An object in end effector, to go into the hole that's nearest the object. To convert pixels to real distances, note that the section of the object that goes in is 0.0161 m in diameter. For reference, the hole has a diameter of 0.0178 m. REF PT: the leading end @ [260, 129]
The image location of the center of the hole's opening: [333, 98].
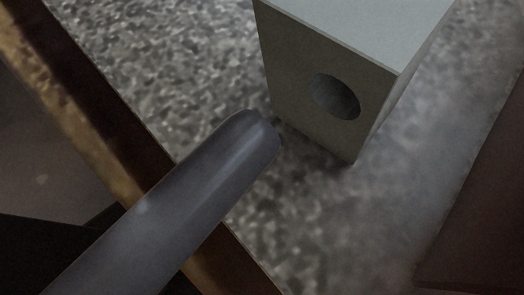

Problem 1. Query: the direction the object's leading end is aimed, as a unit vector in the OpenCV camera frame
[0.59, -0.71, 0.37]
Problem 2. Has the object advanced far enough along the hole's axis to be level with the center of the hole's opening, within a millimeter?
no
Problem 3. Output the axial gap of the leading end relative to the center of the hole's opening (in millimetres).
21.5
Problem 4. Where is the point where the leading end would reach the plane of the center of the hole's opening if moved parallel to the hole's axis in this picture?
[307, 73]
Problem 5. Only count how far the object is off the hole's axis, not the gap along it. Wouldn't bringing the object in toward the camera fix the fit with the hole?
No
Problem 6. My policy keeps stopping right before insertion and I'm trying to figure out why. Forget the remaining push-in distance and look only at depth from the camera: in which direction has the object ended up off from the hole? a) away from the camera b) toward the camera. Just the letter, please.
b
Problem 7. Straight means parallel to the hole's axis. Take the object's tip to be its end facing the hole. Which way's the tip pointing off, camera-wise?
Away from the camera.
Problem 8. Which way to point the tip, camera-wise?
Toward the camera.
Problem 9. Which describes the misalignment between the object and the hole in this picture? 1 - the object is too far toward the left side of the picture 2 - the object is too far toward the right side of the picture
1
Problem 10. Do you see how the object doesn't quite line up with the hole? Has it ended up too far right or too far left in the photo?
It's ended up too far left.
